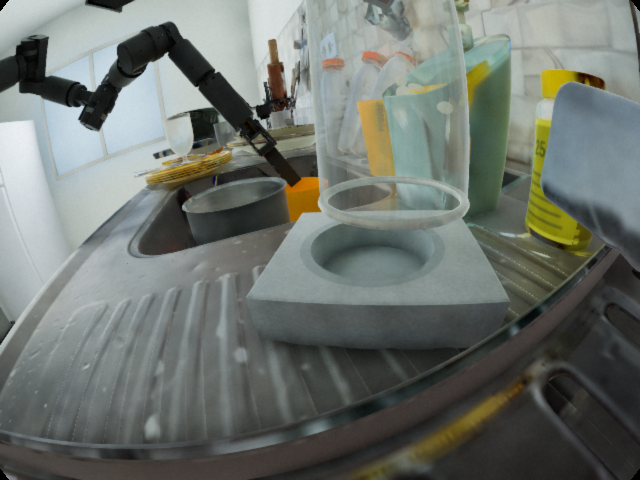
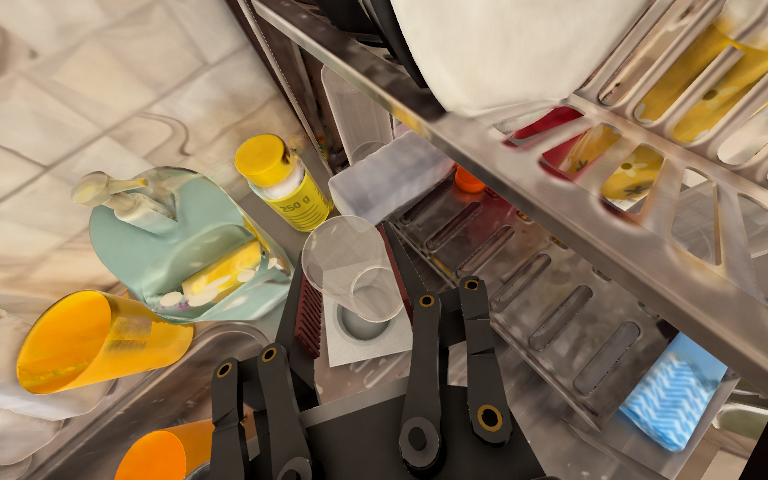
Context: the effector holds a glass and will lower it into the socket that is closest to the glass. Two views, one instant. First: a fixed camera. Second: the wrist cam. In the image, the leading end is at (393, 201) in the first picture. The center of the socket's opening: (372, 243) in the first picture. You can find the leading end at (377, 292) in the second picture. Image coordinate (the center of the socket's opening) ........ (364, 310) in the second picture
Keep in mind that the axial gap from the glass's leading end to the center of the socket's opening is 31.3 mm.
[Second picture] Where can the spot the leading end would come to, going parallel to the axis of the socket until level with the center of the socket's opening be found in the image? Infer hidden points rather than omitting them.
(381, 297)
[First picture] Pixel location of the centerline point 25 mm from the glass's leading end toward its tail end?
(392, 138)
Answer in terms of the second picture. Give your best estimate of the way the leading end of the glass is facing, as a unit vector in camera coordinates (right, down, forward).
[0.14, 0.38, 0.91]
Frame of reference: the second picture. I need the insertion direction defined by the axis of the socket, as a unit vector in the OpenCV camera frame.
[0.12, 0.37, 0.92]
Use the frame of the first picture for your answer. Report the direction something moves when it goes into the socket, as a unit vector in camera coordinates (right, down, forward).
[0.11, 0.89, 0.45]
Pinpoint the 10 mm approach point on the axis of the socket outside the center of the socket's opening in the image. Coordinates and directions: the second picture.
(362, 309)
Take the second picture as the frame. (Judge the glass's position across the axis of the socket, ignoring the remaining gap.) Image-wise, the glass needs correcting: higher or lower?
Lower
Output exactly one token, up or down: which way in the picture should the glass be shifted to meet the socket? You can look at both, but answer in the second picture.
down
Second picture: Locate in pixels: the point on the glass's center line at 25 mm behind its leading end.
(373, 287)
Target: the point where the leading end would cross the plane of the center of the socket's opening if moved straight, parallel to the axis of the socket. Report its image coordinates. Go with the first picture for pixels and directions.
(393, 266)
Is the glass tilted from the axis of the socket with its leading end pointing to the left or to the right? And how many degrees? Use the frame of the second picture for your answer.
1 deg right
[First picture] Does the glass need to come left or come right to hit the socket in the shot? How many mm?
Left, 10.3 mm
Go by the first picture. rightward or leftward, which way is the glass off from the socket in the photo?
rightward
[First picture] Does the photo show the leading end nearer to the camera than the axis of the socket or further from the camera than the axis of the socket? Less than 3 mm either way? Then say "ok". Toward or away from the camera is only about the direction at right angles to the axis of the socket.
Nearer
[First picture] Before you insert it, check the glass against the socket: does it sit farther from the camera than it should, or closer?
Closer
